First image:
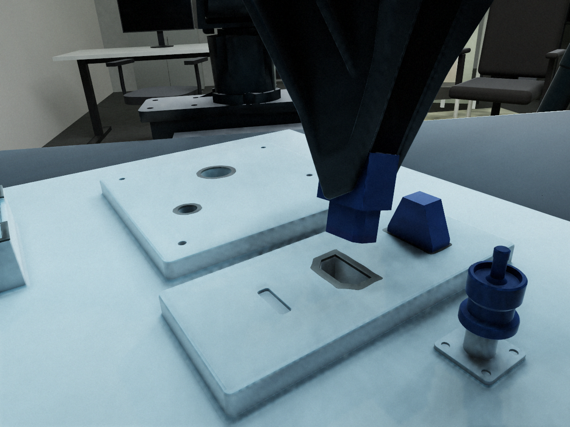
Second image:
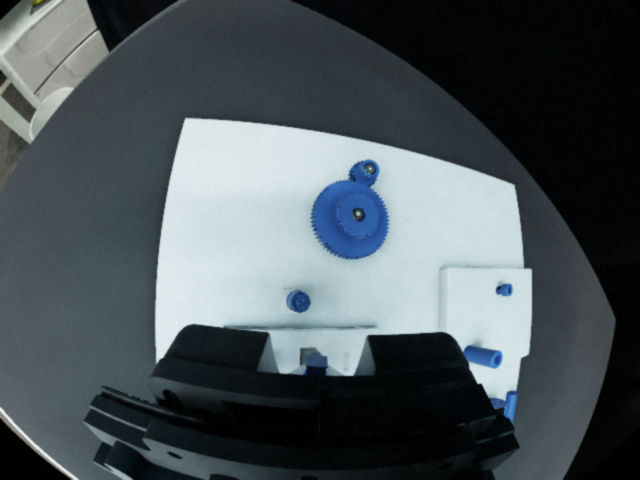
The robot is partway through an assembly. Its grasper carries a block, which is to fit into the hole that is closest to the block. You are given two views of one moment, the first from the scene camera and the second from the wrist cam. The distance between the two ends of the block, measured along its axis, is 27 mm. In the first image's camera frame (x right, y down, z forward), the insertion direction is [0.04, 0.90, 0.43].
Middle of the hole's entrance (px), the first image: [341, 270]
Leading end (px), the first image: [348, 236]
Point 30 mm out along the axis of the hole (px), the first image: [342, 186]
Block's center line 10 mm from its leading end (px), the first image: [352, 204]
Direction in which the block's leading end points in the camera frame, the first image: [-0.11, 0.98, 0.19]
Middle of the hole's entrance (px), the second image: [310, 363]
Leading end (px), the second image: [316, 364]
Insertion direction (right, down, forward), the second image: [-0.26, 0.16, 0.95]
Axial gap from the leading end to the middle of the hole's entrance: 14.6 mm
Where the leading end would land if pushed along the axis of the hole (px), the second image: [311, 358]
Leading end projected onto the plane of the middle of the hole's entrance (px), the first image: [347, 275]
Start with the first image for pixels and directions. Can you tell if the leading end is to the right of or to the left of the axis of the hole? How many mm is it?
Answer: Right, 1.9 mm
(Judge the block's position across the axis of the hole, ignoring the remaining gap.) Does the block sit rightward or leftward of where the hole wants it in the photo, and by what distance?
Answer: Rightward, 1.9 mm
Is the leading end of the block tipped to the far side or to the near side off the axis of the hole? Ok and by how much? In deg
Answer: Near side, 16°
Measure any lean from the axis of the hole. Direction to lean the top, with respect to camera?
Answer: Toward the camera.
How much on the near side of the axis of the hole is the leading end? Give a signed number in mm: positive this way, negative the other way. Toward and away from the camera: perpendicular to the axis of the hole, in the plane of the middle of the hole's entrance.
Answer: 3.1
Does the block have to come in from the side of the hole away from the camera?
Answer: No
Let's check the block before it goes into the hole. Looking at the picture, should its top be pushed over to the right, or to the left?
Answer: Left
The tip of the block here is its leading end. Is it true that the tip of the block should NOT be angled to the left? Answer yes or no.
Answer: yes
